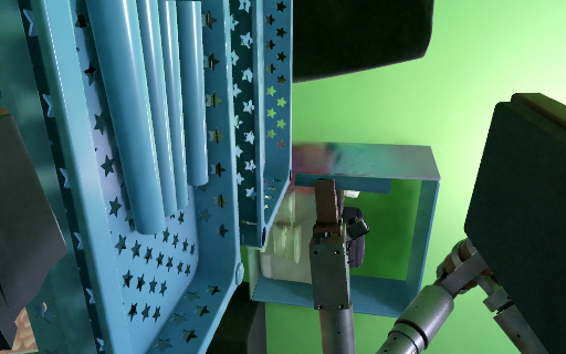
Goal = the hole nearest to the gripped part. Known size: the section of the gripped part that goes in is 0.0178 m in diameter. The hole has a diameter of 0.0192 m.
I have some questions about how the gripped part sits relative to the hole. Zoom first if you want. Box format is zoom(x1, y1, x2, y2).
zoom(240, 130, 360, 250)
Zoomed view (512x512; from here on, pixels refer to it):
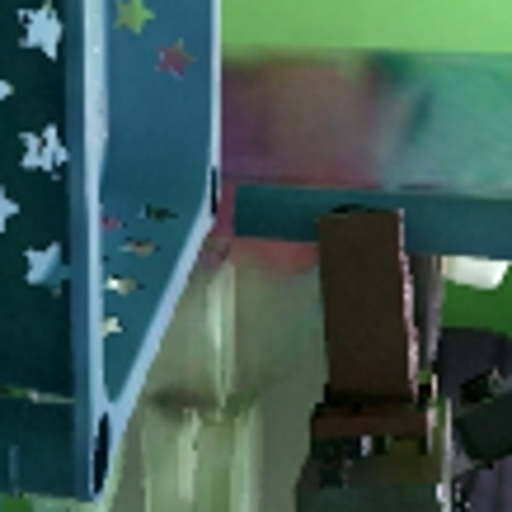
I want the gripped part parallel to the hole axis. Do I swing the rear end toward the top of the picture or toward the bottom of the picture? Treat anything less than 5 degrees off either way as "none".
none
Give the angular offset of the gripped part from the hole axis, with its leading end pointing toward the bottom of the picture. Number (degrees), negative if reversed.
0
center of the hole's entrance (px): (214, 191)
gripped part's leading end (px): (233, 210)
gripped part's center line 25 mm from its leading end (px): (309, 215)
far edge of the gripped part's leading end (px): (237, 210)
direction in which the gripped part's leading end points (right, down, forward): [-0.99, -0.07, 0.15]
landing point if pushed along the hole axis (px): (219, 209)
